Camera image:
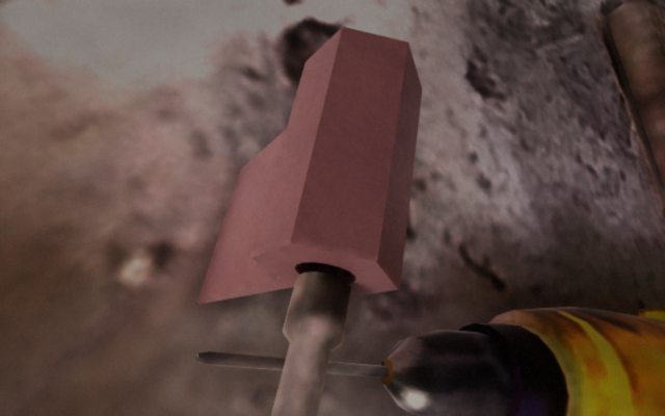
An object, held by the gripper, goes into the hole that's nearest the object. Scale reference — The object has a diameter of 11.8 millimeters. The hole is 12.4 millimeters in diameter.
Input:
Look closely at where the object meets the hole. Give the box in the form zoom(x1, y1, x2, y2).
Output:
zoom(190, 206, 400, 416)
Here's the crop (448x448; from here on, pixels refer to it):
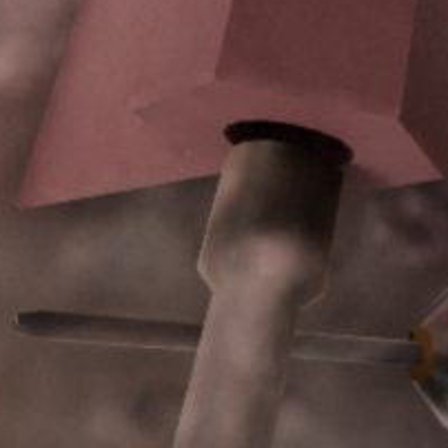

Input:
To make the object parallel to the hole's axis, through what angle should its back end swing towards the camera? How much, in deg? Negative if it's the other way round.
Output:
-9

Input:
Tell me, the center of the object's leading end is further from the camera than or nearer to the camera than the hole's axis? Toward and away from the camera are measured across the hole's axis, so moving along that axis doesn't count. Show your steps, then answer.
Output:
Leading end at [285, 169], hole at [288, 145]
Gap along the axis ≈ 1.1 mm
Pushed straight in, it lands at [287, 158]
Its miss has a component of 13.9 px further from the camera
Scale that way ≈ 3.01 px/mm
Offset = 13.9 / 3.01 = 4.6 mm
Answer: further
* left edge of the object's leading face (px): [226, 156]
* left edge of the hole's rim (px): [222, 131]
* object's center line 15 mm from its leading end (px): [251, 321]
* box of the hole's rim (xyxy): [222, 120, 354, 167]
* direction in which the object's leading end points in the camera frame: [0.19, -0.80, 0.57]
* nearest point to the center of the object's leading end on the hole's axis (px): [286, 156]
